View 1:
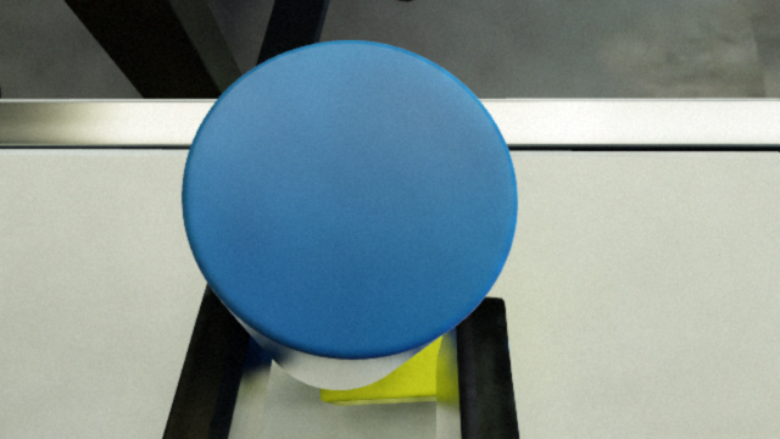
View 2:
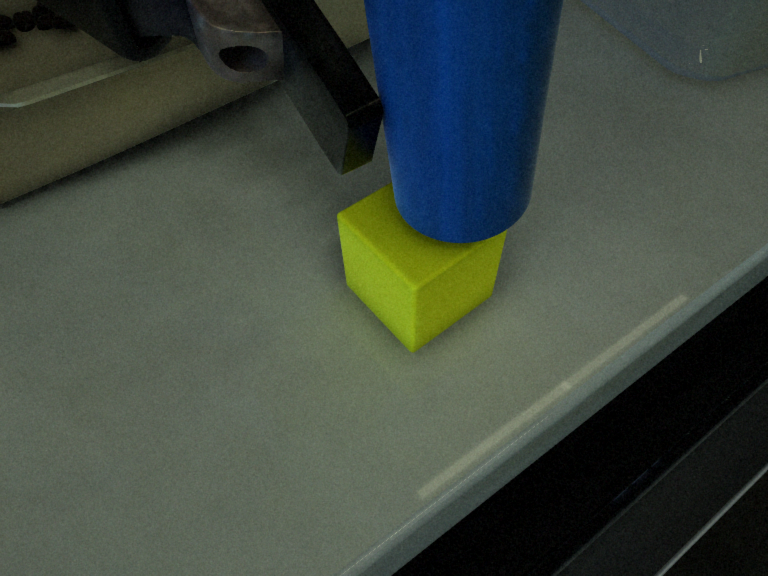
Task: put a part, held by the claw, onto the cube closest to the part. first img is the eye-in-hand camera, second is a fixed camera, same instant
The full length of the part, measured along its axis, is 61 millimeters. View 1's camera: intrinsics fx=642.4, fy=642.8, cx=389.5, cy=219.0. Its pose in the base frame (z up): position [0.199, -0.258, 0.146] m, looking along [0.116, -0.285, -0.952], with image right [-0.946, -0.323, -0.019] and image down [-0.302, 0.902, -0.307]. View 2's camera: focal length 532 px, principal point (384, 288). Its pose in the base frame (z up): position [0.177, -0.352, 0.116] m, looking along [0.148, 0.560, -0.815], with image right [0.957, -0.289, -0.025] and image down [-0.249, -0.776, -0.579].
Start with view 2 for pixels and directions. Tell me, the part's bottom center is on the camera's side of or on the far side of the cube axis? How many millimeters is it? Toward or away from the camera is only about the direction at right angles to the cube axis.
far side, 4.9 mm
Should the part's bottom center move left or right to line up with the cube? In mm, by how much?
left, 8.4 mm
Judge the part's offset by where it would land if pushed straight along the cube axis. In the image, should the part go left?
Yes
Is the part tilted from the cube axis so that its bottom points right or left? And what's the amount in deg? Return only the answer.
right, 6°
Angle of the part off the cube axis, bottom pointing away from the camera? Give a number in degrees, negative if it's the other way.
4
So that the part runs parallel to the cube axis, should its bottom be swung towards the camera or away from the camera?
towards
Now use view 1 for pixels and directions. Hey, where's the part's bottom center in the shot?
(340, 302)
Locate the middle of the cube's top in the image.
(394, 319)
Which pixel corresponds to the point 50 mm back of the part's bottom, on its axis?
(355, 224)
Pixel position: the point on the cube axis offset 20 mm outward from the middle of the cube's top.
(392, 298)
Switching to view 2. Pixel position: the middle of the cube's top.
(421, 218)
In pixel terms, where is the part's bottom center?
(462, 189)
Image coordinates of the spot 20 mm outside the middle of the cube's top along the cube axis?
(424, 147)
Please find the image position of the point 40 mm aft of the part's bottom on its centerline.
(459, 17)
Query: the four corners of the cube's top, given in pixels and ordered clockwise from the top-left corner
(333, 212), (427, 158), (511, 224), (414, 290)
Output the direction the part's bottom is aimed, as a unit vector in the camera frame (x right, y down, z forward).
[0.14, 0.53, 0.84]
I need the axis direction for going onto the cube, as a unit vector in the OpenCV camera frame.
[0.02, 0.58, 0.81]
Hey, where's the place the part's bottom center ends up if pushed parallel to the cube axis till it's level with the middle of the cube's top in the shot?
(460, 205)
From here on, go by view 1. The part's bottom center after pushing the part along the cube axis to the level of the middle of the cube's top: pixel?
(342, 307)
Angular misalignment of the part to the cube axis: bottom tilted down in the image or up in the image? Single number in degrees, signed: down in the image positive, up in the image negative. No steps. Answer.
-1
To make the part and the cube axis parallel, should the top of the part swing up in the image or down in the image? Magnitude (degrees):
up, 1°
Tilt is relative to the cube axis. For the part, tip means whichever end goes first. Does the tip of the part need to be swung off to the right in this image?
Yes.
